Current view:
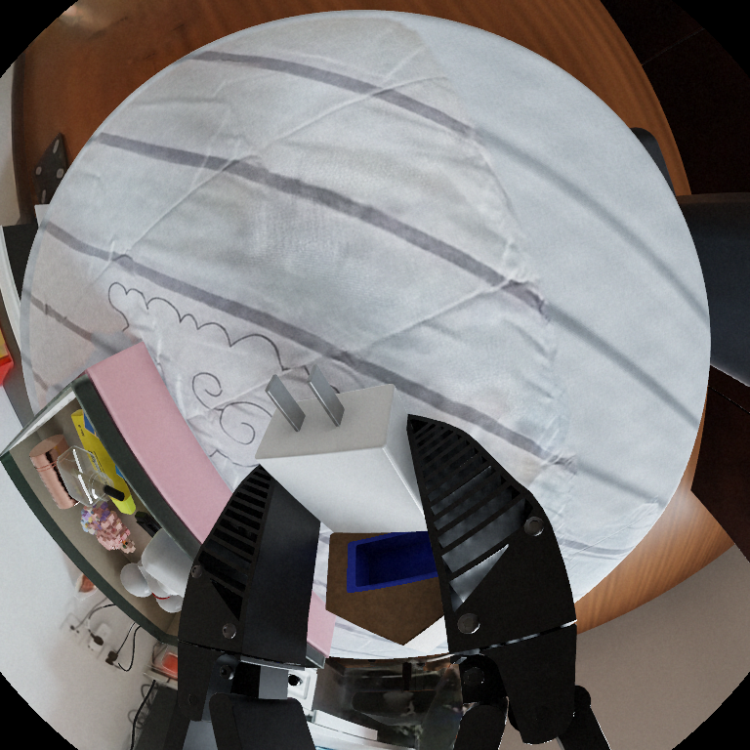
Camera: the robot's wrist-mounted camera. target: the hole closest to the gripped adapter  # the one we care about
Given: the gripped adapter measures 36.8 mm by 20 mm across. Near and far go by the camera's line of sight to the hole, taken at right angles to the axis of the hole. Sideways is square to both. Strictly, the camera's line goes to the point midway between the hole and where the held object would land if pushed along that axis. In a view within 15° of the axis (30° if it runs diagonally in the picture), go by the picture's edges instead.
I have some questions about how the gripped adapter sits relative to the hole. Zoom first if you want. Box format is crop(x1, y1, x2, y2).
crop(160, 240, 550, 630)
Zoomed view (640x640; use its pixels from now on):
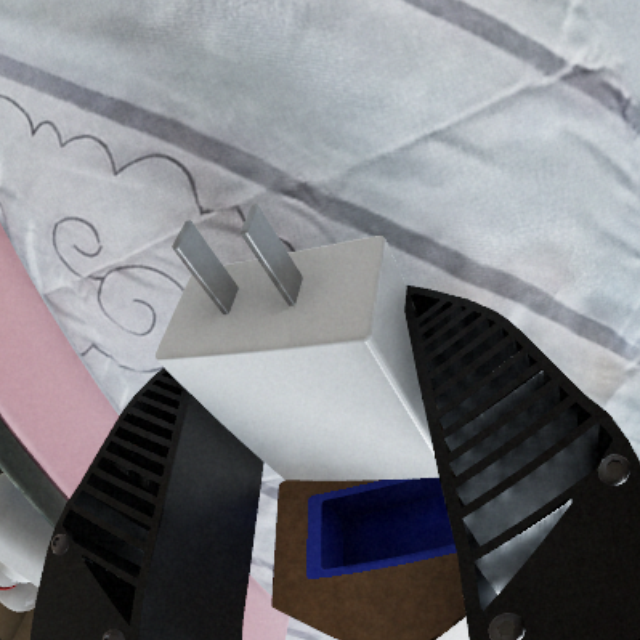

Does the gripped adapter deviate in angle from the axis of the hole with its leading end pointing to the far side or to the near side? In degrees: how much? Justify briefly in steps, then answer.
Leading end at (369, 439)
50 mm back along its center line: (254, 284)
If it were straight, that would be at (243, 273)
The difference has a component of 14.1 px to the near side
At about 3.3 px/mm, that's 14.1 / 3.3 = 4.3 mm
Its tail end leans asin(4.3 / 50) = 5° that way, so its leading end points to the far side
Final answer: far side, 5 degrees

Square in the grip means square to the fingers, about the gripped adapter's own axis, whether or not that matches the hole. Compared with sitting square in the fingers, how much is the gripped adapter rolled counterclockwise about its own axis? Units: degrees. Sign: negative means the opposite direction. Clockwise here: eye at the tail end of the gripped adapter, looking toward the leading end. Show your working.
Across its leading end, its midline runs from (292, 441) to (454, 433)
Square in the fingers, that would run from (290, 454) to (453, 419)
So it's rolled about 10° clockwise
Final answer: -10

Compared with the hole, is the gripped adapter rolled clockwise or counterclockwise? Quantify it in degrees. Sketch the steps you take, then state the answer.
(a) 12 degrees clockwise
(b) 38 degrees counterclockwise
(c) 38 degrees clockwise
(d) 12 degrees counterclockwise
Across its leading end, its midline runs from (292, 441) to (454, 433)
Matched to the hole, that would run from (290, 456) to (453, 417)
So it's rolled about 12° clockwise
Final answer: a
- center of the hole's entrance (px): (388, 521)
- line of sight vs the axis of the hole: 31 degrees
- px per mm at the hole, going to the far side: 3.3
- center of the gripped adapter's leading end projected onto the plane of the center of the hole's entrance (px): (418, 499)
